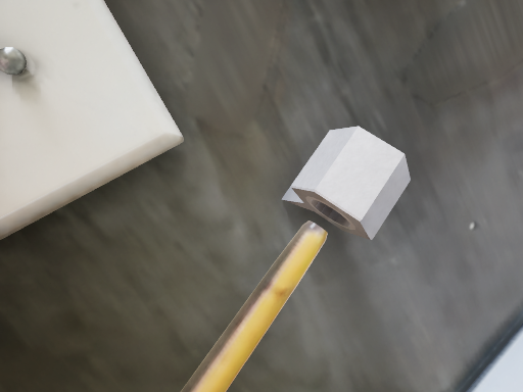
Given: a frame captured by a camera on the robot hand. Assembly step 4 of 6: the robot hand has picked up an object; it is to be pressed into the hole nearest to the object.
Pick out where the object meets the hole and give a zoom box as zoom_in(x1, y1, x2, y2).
zoom_in(220, 130, 400, 310)
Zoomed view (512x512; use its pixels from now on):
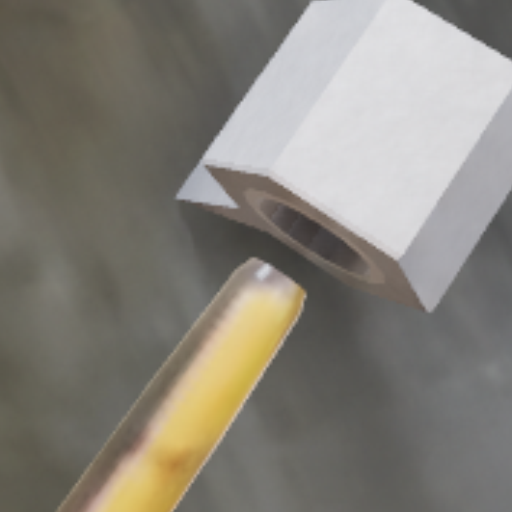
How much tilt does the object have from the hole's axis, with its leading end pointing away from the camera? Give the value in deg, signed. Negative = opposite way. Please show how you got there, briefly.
If it were straight, the object would be seen about 81° from end-on
It's seen about 83° from end-on
Its tail end leans 83 - 81 = 2° further from the camera, so its leading end points nearer to the camera
=> -2
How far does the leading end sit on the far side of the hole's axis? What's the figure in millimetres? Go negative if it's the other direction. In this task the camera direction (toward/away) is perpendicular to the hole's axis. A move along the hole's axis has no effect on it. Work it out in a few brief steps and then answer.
Leading end at [279, 275], hole at [312, 236]
Gap along the axis ≈ 6.5 mm
Pushed straight in, it lands at [315, 222]
Its miss has a component of 13.4 px nearer to the camera
Scale that way ≈ 2.02 px/mm
Offset = 13.4 / 2.02 = 6.6 mm
=> -6.6
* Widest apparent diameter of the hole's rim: 138 px
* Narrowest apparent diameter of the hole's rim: 28 px
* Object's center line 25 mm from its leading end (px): [132, 486]
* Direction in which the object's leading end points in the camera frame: [0.58, -0.81, 0.10]
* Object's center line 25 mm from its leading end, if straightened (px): [135, 489]
